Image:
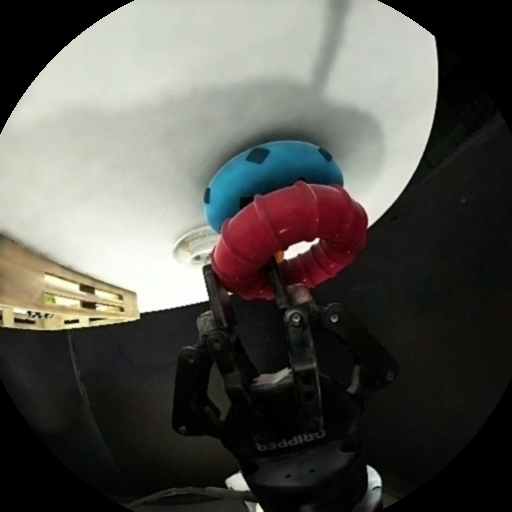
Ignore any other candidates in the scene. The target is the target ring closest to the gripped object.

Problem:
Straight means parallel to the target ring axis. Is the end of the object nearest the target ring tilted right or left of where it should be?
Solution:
left
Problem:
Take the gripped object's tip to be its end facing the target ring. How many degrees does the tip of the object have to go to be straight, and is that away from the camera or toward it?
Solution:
15°, toward the camera
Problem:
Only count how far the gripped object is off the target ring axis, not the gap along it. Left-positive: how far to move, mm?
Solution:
-1 mm
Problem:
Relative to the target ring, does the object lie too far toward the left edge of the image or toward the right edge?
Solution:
It lies too far toward the left edge.
